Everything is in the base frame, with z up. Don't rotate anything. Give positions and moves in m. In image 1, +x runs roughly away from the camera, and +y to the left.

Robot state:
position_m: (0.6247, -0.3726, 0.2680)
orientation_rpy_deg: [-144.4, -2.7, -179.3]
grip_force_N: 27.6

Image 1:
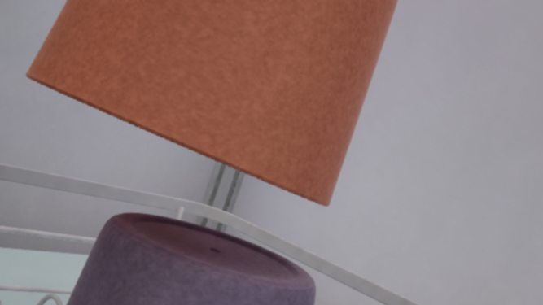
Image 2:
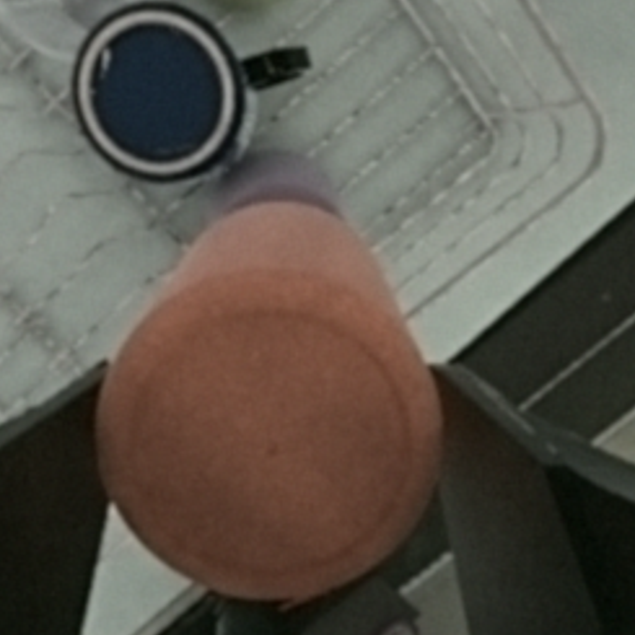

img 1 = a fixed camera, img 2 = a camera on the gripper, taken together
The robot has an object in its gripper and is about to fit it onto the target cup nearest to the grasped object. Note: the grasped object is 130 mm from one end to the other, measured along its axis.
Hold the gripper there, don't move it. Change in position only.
(0.0000, 0.0000, 0.0000)
